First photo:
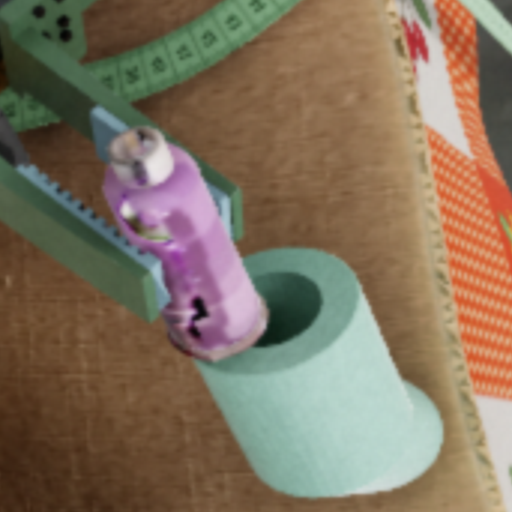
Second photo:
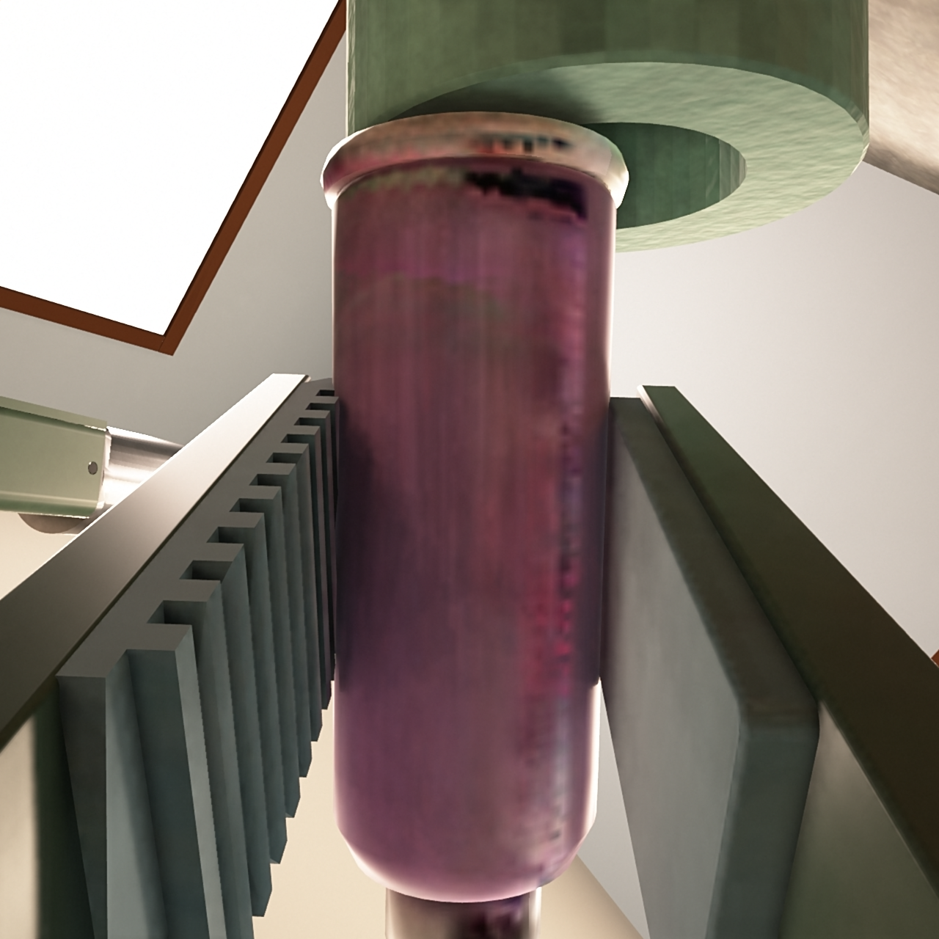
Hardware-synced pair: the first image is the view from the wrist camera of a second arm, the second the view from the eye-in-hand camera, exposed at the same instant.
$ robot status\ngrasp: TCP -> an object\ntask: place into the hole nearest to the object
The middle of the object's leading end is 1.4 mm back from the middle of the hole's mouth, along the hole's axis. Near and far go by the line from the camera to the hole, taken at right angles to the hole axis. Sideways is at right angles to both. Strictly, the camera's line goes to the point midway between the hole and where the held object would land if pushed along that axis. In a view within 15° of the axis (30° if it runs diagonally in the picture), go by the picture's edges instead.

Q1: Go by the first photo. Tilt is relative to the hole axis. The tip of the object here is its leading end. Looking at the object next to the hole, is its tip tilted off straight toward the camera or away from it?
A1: Its tip is tilted off away from the camera.
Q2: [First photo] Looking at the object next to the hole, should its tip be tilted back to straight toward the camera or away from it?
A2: Its tip should be tilted back toward the camera.
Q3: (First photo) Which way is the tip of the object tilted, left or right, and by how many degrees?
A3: Left, 2 degrees
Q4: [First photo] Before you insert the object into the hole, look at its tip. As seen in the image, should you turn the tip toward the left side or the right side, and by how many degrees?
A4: The right side, 2 degrees
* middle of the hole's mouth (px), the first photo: (269, 308)
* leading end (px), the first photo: (218, 324)
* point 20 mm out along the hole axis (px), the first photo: (246, 259)
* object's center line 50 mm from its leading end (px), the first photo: (163, 197)
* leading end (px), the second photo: (474, 171)
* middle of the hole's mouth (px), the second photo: (595, 186)
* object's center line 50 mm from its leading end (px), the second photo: (475, 719)
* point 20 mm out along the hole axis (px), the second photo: (595, 386)
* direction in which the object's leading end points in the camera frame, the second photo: [0.00, -1.00, -0.03]
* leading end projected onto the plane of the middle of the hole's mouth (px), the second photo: (474, 155)
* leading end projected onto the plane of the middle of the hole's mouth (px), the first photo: (220, 327)
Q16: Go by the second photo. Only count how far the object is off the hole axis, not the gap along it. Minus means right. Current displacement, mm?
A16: 11.4 mm
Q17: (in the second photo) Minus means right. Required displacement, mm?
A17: -11.4 mm
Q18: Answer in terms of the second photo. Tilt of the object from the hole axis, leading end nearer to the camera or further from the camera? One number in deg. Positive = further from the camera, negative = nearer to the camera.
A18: -3
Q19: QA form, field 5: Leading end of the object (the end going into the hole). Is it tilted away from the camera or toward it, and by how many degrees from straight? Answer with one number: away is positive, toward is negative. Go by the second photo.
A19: -3°
